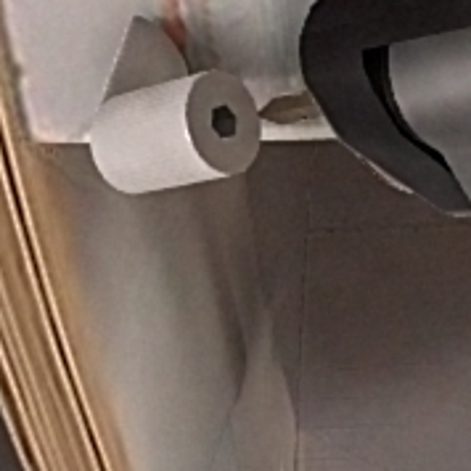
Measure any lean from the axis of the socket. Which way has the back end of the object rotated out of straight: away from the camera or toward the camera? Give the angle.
Toward the camera, 7°
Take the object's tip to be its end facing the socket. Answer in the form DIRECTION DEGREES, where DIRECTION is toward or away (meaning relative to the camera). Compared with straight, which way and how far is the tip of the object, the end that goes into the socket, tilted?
away 7
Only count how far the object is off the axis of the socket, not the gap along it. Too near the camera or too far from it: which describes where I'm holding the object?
Too far from it.
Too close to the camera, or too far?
Too far.
